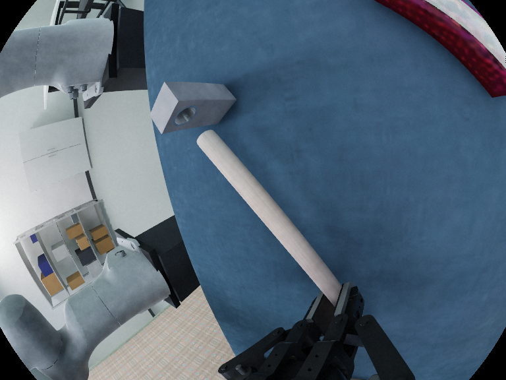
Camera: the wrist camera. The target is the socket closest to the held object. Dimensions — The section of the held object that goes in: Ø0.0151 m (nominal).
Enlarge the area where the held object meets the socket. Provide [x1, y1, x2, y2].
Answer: [140, 70, 270, 200]
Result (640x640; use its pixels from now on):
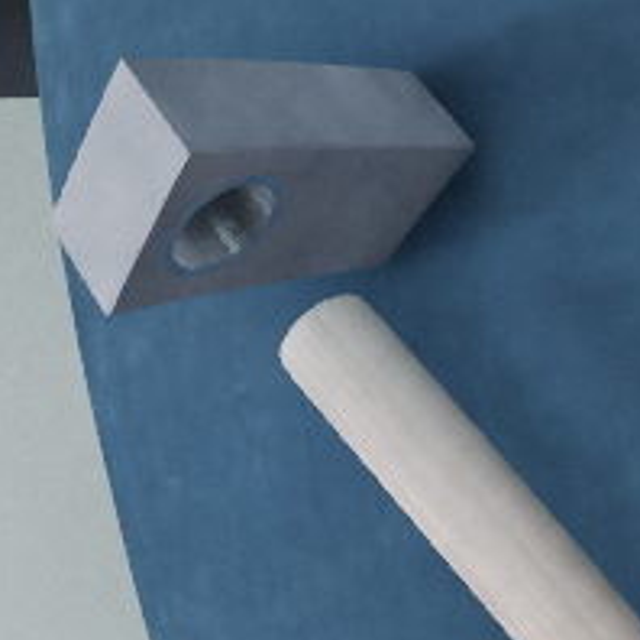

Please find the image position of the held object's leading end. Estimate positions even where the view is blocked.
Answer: (314, 322)

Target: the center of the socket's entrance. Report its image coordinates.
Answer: (224, 227)

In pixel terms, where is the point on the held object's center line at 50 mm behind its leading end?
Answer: (539, 598)

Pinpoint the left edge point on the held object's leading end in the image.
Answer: (276, 354)

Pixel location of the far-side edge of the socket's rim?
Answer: (240, 249)

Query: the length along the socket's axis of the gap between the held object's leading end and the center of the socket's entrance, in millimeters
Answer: 20.0 mm

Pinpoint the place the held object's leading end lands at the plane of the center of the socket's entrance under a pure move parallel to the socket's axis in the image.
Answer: (244, 225)

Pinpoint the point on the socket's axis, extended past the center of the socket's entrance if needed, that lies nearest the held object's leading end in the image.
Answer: (295, 326)

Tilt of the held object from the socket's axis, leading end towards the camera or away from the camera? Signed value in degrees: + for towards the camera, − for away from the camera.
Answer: 3

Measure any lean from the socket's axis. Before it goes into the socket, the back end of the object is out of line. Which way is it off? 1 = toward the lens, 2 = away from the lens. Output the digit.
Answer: 2

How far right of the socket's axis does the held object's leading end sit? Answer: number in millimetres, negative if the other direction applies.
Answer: 2.5

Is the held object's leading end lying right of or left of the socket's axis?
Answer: right

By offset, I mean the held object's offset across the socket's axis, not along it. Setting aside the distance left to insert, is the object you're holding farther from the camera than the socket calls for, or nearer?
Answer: Farther

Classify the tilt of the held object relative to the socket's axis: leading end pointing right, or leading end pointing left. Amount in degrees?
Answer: left, 3°

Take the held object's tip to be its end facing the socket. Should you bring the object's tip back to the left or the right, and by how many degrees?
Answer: The right, 3°
